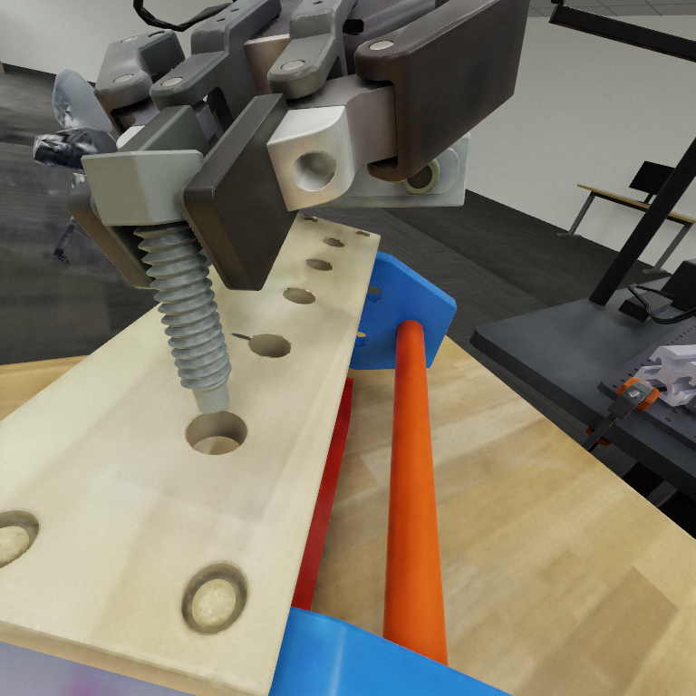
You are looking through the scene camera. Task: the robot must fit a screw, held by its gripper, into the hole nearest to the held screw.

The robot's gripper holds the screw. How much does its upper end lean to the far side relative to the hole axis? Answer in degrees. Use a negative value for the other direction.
+11

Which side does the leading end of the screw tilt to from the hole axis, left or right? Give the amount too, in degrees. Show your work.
Leading end at (214, 405)
50 mm back along its center line: (149, 164)
If it were straight, that would be at (222, 175)
The difference has a component of 80.1 px left
At about 6.8 px/mm, that's 80.1 / 6.8 = 11.8 mm
Its upper end leans asin(11.8 / 50) = 14° that way, so its leading end points right
=> 14 degrees right

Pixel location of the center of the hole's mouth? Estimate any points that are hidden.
(217, 430)

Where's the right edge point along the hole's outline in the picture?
(247, 429)

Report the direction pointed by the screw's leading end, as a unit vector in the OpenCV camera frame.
[0.06, 0.89, 0.45]

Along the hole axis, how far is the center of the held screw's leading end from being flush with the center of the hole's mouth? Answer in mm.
8.1 mm

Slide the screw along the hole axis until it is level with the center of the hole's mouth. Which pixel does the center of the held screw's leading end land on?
(214, 429)

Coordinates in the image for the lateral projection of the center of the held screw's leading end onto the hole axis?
(218, 406)
